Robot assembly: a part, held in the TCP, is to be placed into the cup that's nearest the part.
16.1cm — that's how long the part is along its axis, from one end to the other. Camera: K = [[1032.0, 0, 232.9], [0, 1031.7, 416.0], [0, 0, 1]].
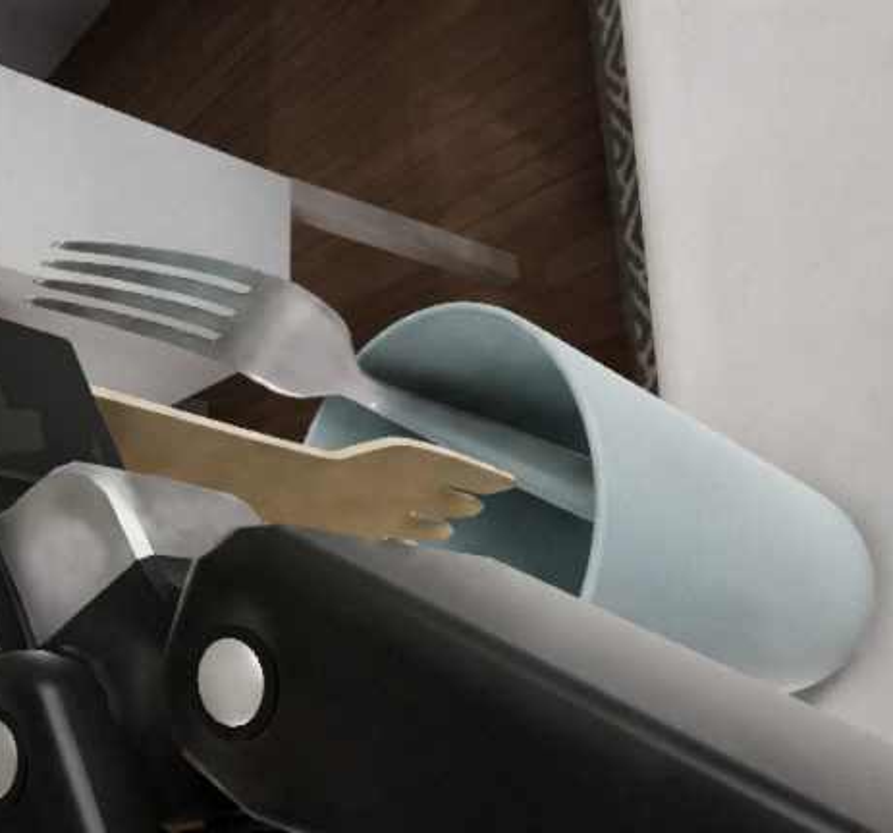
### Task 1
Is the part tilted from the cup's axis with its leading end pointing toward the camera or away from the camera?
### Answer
Away

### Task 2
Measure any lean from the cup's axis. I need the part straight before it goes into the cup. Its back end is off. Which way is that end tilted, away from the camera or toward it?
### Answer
Toward the camera.

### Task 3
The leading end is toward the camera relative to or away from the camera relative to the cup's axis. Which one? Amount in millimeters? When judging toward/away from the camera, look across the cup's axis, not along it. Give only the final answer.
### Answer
Toward, 17.7 mm

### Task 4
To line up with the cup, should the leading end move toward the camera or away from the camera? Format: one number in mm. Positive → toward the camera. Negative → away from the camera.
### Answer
-17.7
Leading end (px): (462, 521)
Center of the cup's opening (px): (415, 517)
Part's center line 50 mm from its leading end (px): (305, 490)
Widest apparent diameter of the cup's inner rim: 429 px
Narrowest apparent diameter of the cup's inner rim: 300 px
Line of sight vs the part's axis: 27°
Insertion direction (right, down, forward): [0.83, 0.19, 0.53]
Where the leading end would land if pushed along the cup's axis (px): (480, 525)
